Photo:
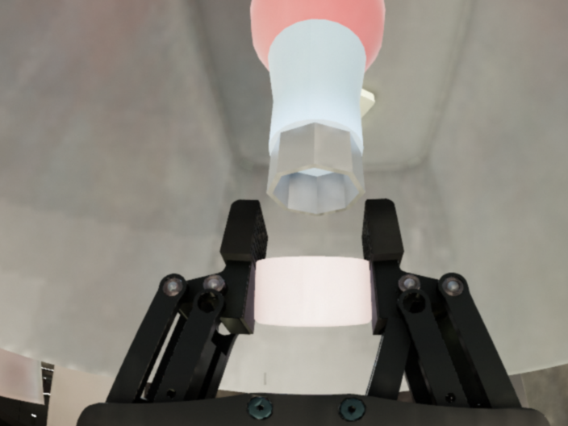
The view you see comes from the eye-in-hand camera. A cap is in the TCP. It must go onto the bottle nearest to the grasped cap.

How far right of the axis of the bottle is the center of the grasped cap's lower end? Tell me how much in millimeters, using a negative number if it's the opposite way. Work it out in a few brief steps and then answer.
Leading end at [312, 265], bottle at [315, 193]
Gap along the axis ≈ 13.9 mm
Pushed straight on, it lands at [313, 219]
Its miss has a component of 2.3 px left
Scale that way ≈ 3.75 px/mm
Offset = 2.3 / 3.75 = 0.6 mm
Answer: -0.6

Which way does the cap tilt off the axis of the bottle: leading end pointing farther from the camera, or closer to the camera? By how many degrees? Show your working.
If it were straight, the cap would be seen about 70° from end-on
It's seen about 82° from end-on
Its rear end leans 82 - 70 = 12° farther from the camera, so its leading end points closer to the camera
Answer: Closer, 12 degrees

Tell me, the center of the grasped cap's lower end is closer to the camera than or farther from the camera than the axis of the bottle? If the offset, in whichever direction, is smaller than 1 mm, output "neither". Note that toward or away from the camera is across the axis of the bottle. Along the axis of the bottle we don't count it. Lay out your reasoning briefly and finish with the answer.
Leading end at [312, 265], bottle at [315, 193]
Gap along the axis ≈ 13.9 mm
Pushed straight on, it lands at [313, 219]
Its miss has a component of 26.2 px farther from the camera
Scale that way ≈ 1.82 px/mm
Offset = 26.2 / 1.82 = 14.4 mm
Answer: Farther
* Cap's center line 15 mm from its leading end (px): [313, 320]
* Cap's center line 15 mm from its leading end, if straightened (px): [312, 319]
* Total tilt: 12 degrees
